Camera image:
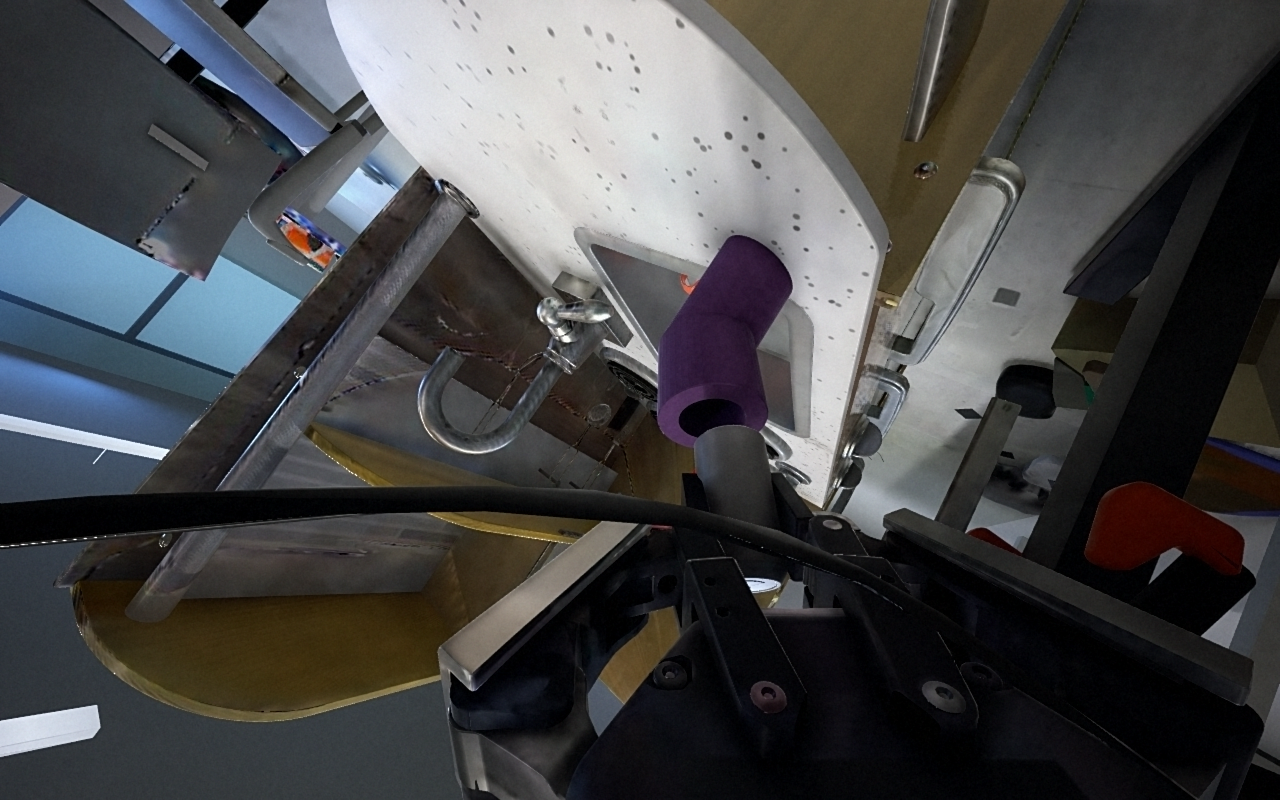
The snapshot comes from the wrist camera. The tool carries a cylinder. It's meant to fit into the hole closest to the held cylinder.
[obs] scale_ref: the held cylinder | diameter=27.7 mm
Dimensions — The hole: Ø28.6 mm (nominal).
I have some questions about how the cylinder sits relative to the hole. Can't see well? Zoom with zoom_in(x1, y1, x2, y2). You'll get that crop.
zoom_in(570, 300, 910, 640)
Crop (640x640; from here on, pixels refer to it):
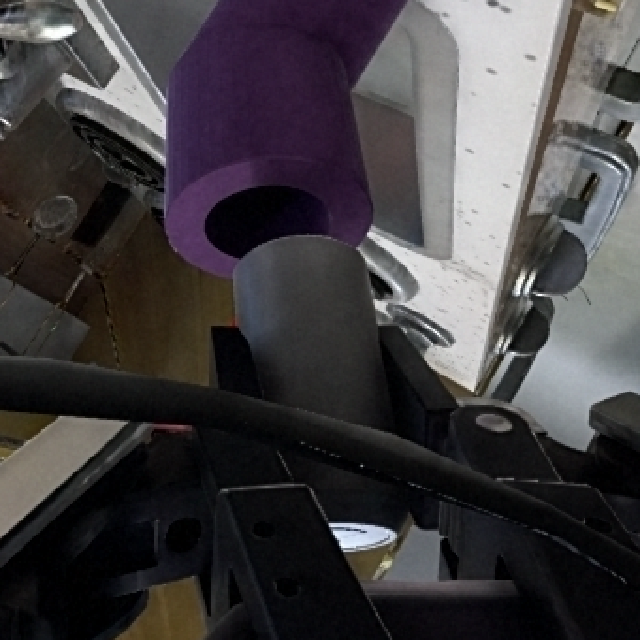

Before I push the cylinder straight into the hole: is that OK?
Not yet. Swing the cylinder's rear end 4 degrees toward the camera, pivoting on its leading end. Move the cylinder 6 mm left and 3 mm away from the camera. Then slide it straight in.

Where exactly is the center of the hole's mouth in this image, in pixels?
(267, 226)

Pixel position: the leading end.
(298, 264)

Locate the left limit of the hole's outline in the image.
(204, 231)

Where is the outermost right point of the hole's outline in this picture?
(331, 220)

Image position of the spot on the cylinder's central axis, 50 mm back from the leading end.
(328, 512)

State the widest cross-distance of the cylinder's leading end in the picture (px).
130 px

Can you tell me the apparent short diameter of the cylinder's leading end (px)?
63 px

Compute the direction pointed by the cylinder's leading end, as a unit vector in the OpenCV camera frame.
[0.01, -0.81, 0.58]

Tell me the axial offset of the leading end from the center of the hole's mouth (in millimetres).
13 mm

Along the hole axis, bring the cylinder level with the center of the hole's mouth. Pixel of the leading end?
(292, 214)

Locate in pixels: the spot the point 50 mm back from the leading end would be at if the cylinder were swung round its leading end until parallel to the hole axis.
(325, 506)
